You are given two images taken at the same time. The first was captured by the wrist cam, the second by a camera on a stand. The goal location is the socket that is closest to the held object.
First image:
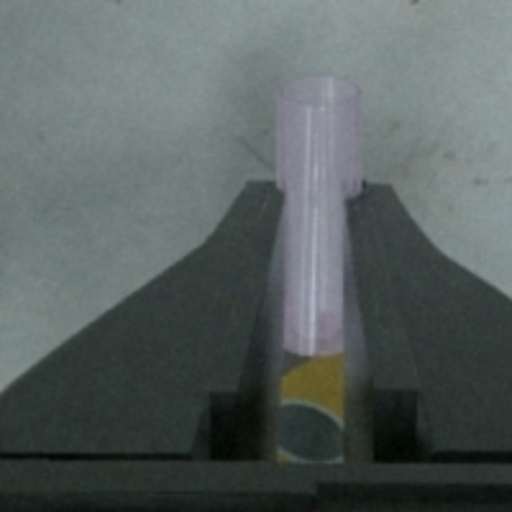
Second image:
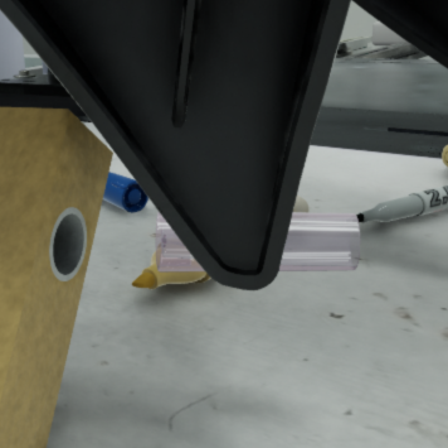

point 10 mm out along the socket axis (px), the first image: [325, 383]
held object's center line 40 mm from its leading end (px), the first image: [320, 89]
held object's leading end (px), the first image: [317, 332]

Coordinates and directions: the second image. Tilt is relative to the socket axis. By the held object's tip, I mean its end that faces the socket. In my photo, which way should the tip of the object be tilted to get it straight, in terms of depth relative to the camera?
Away from the camera

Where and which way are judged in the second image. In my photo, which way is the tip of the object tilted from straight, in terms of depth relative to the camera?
Toward the camera
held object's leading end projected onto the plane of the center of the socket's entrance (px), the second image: [78, 231]

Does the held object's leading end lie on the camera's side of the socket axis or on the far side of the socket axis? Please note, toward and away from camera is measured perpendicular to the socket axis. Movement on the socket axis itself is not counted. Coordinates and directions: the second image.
far side

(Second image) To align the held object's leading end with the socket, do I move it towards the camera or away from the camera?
towards
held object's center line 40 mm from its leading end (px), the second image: [354, 242]
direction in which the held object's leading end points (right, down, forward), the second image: [-0.98, 0.00, 0.19]

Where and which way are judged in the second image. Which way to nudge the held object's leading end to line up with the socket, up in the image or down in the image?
down
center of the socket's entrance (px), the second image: [69, 244]
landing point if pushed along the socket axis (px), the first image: [278, 431]
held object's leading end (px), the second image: [158, 241]

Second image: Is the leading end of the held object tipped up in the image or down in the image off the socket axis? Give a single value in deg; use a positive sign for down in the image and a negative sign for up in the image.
7

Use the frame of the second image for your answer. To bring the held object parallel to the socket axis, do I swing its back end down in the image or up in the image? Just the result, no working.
down
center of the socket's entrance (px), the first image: [306, 432]
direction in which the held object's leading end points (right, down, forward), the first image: [-0.03, 0.90, 0.44]

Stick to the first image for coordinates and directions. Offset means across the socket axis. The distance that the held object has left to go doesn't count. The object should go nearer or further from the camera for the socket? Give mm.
Further, 3 mm.
